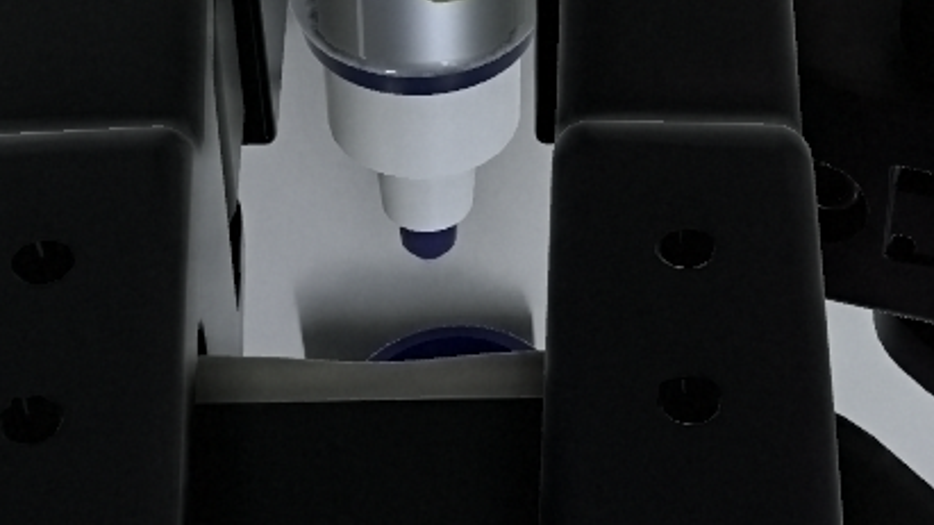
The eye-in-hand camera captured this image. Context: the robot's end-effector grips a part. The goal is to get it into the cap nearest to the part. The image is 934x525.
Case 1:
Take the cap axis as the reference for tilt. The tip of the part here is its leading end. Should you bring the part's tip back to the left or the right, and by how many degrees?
The right, 4°
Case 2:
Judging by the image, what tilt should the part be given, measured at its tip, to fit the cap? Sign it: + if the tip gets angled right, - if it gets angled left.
4°
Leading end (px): (429, 264)
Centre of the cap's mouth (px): (450, 404)
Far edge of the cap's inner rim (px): (441, 337)
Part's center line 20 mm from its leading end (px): (422, 73)
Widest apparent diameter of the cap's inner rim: 186 px
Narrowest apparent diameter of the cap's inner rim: 137 px
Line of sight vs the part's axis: 45°
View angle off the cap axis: 42°
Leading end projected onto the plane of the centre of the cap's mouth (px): (450, 408)
